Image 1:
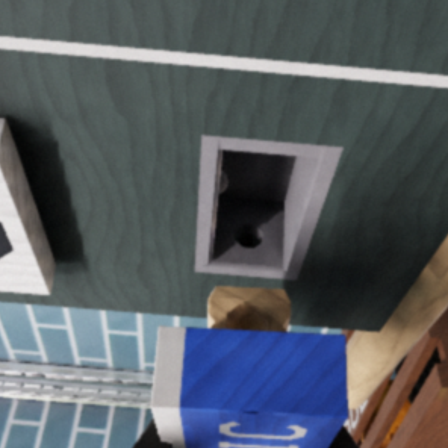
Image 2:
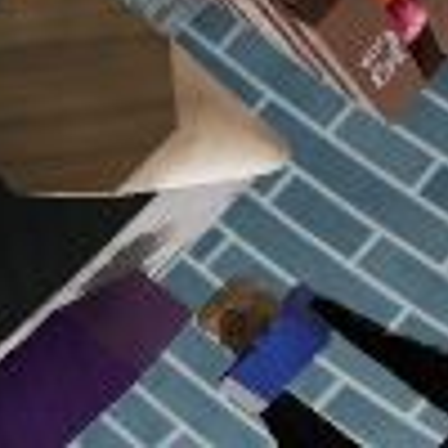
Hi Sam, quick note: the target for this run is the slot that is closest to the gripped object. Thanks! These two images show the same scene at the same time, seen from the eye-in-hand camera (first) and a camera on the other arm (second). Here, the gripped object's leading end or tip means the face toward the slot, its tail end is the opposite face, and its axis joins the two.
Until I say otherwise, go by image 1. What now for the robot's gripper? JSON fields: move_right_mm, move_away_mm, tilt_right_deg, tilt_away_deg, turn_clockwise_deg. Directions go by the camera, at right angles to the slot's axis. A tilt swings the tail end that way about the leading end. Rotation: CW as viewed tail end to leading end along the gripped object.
{"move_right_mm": 1.6, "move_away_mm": -18.0, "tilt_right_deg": 0, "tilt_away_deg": 0, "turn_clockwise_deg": 3}

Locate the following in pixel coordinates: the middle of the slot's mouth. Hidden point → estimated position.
[256, 219]

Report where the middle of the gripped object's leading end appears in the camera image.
[246, 325]

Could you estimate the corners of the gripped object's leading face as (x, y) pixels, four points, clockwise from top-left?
[213, 283], [286, 287], [271, 358], [213, 355]

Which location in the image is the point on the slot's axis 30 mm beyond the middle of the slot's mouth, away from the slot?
[252, 333]

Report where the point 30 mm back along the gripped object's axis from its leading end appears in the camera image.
[241, 440]

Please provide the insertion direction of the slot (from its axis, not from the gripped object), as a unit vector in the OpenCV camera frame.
[0.06, -0.92, 0.38]

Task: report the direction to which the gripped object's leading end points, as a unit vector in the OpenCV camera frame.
[0.06, -0.92, 0.38]

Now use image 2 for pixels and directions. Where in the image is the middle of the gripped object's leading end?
[215, 295]

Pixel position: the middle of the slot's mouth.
[164, 266]

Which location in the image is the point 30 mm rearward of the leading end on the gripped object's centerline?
[286, 345]

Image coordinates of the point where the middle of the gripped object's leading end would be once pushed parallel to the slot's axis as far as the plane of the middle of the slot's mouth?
[171, 261]

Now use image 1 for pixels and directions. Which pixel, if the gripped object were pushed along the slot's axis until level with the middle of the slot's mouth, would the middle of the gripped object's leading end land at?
[248, 261]
